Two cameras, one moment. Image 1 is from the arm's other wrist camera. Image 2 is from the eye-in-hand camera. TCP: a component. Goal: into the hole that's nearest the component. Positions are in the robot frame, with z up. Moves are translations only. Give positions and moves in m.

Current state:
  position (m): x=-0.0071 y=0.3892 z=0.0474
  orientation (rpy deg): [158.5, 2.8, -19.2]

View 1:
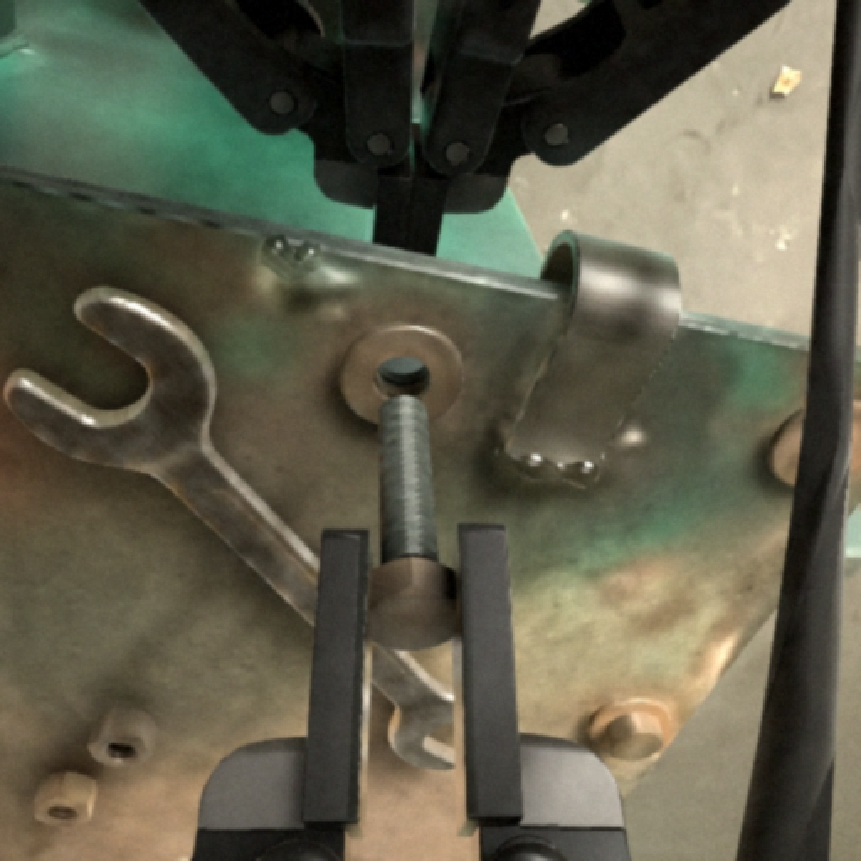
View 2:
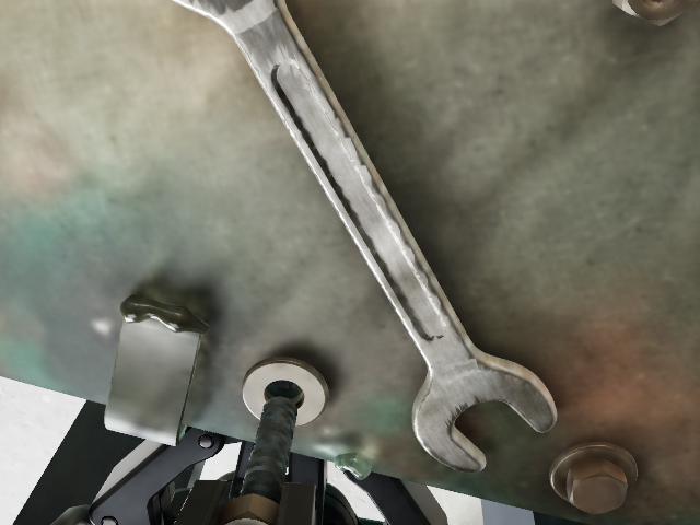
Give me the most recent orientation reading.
[158.5, 2.8, -19.2]
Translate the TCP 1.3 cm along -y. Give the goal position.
x=-0.0071 y=0.3762 z=0.0474
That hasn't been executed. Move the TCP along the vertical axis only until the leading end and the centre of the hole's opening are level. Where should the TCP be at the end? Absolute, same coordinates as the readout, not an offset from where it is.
x=-0.0071 y=0.3892 z=0.0399
